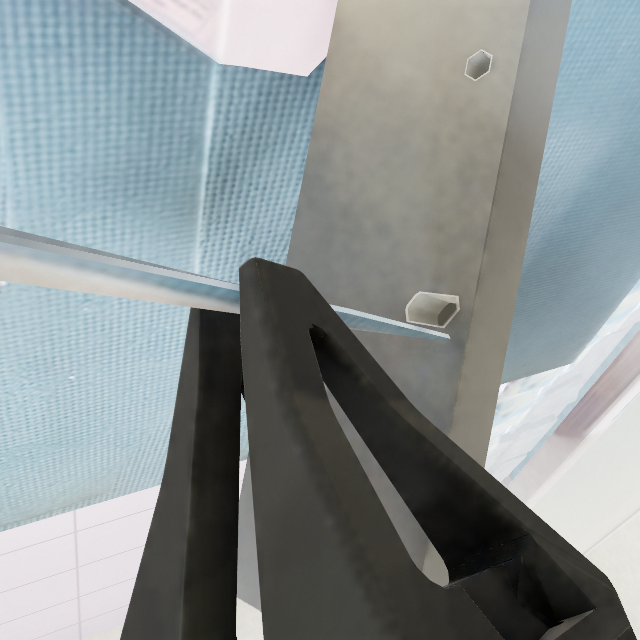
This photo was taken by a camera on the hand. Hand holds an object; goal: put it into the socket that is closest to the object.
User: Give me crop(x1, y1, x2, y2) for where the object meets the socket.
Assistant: crop(340, 260, 550, 470)
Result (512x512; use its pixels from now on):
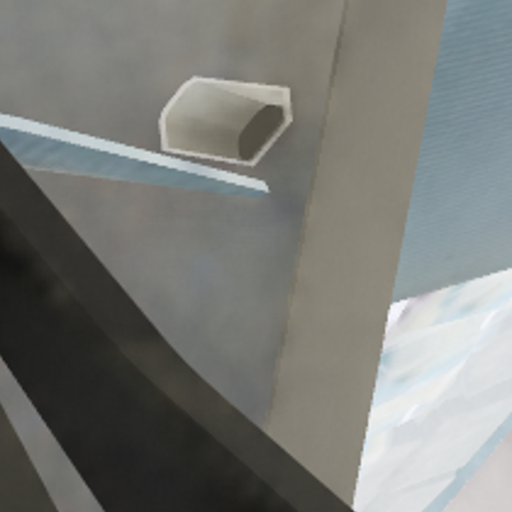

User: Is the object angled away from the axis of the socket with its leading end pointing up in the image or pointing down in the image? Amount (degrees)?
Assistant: Up, 1°

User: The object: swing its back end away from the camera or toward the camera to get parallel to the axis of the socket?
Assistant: Away

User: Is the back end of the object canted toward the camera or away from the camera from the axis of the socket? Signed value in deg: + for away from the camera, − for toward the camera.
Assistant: -6

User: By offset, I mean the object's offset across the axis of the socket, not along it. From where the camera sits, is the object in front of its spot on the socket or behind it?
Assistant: in front
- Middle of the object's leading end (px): [231, 185]
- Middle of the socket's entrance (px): [223, 120]
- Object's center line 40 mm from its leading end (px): [29, 146]
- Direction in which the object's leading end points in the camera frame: [0.58, 0.11, 0.80]
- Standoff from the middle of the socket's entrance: 5.5 mm
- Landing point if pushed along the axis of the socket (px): [257, 191]
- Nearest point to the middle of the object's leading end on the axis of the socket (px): [197, 112]
